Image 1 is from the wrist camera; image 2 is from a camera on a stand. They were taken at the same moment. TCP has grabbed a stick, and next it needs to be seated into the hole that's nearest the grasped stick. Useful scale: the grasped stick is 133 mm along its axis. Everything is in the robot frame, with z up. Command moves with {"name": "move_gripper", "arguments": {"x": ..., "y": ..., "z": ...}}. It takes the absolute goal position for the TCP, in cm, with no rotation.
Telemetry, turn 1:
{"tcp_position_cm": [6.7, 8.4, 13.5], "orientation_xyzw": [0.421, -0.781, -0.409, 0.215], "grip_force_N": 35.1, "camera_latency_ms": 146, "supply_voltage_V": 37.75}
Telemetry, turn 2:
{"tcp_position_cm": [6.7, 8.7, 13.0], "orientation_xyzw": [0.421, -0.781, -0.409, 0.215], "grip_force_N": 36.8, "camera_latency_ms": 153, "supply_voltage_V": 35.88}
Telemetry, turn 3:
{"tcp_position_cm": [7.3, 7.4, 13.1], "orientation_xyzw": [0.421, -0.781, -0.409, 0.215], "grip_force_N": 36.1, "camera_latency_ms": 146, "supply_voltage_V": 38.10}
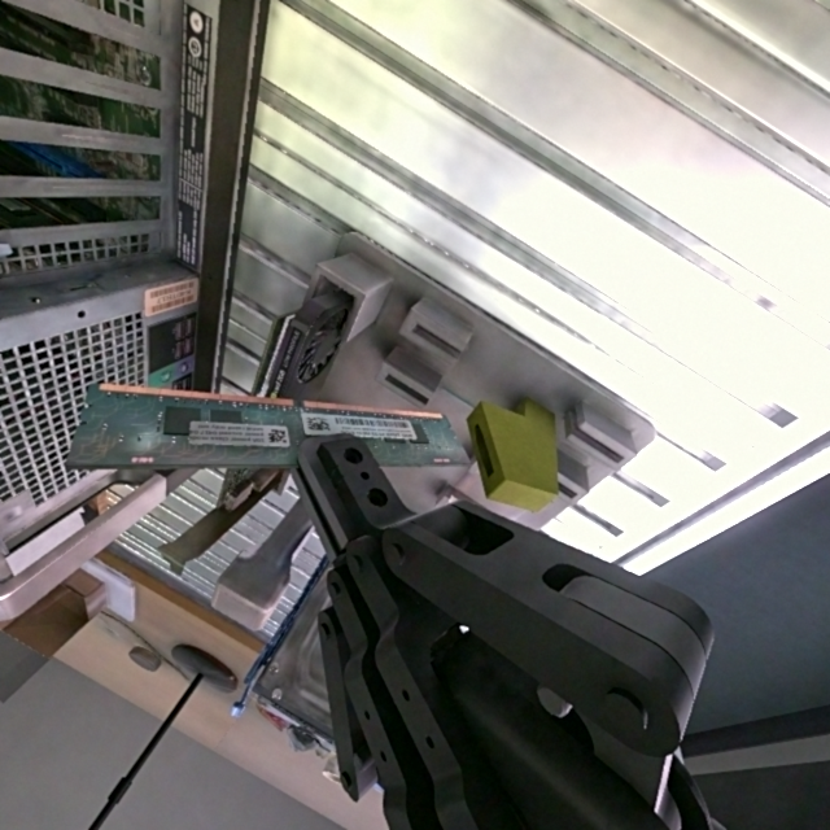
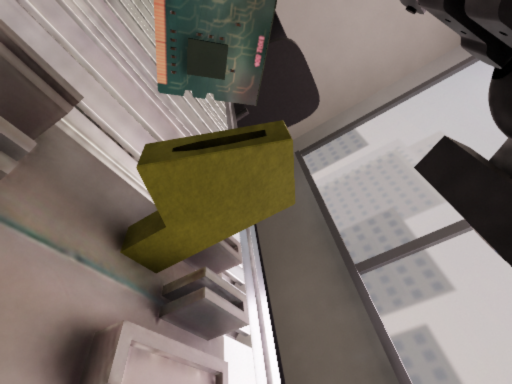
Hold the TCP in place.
{"name": "move_gripper", "arguments": {"x": 7.3, "y": 7.4, "z": 13.1}}
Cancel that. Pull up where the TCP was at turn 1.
[6.7, 8.4, 13.5]
